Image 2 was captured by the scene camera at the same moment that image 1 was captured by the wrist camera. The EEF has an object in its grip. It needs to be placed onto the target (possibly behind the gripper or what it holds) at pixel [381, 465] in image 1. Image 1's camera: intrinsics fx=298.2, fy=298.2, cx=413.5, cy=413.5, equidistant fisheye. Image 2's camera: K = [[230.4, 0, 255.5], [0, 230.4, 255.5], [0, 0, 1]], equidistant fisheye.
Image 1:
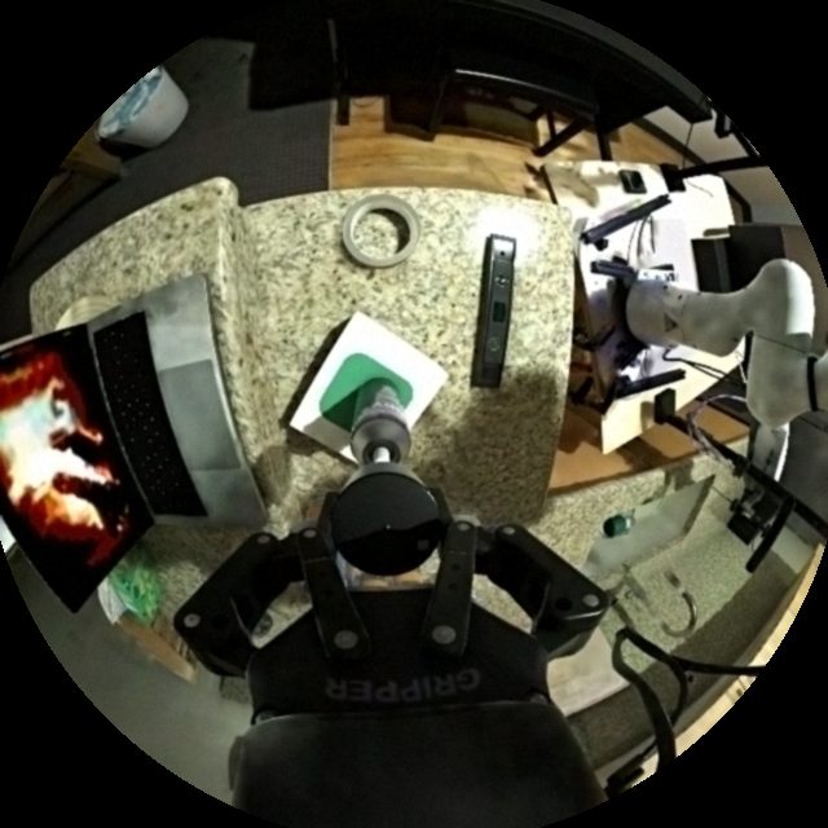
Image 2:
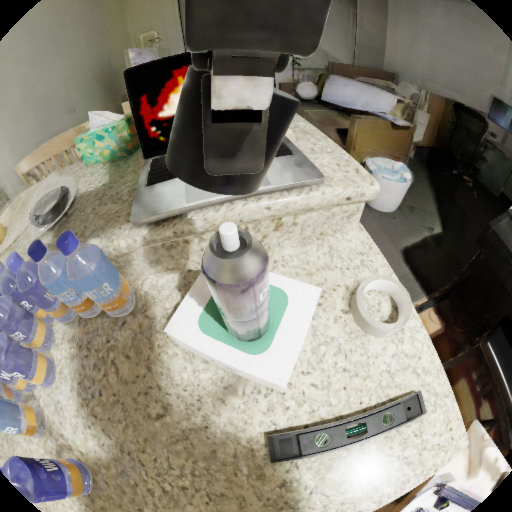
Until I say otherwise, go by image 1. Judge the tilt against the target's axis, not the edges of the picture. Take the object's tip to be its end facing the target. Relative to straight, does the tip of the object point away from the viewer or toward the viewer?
away
